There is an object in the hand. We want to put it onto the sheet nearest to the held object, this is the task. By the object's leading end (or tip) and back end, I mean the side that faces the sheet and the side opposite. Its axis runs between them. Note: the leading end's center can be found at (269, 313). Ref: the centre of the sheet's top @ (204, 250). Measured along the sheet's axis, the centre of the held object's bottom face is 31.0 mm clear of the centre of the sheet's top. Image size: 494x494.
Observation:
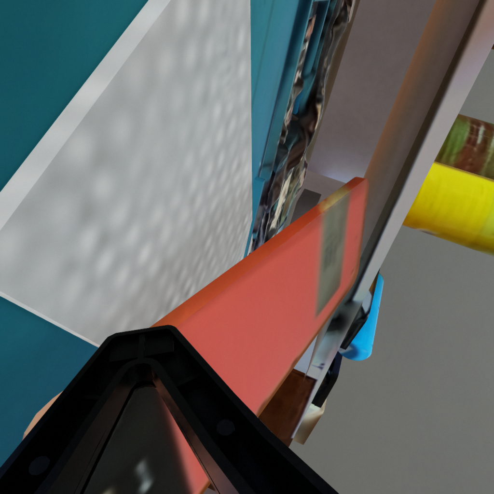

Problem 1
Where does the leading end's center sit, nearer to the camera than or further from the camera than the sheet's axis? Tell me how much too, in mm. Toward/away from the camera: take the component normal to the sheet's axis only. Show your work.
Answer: Leading end at (269, 313), sheet at (204, 250)
Gap along the axis ≈ 31.0 mm
Pushed straight on, it lands at (191, 281)
Its miss has a component of 0.4 px nearer to the camera
Scale that way ≈ 0.72 px/mm
Offset = 0.4 / 0.72 = 0.6 mm
So: Nearer, 0.6 mm
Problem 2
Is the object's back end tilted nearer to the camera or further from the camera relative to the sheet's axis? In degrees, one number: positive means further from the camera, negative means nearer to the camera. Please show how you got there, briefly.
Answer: If it were straight, the object would be seen about 87° from end-on
It's seen about 67° from end-on
Its back end leans 87 - 67 = 20° nearer to the camera, so its leading end points further from the camera
So: -20
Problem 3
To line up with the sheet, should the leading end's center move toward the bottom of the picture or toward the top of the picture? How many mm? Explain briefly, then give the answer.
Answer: Leading end at (269, 313), sheet at (204, 250)
Gap along the axis ≈ 31.0 mm
Pushed straight on, it lands at (191, 281)
Its miss has a component of 33.5 px toward the bottom of the picture
Scale that way ≈ 2.71 px/mm
Offset = 33.5 / 2.71 = 12.4 mm
So: Up, 12.4 mm
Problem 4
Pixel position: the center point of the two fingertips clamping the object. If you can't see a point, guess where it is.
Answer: (170, 445)
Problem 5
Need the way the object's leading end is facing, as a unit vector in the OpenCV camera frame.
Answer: [-0.82, -0.28, 0.49]
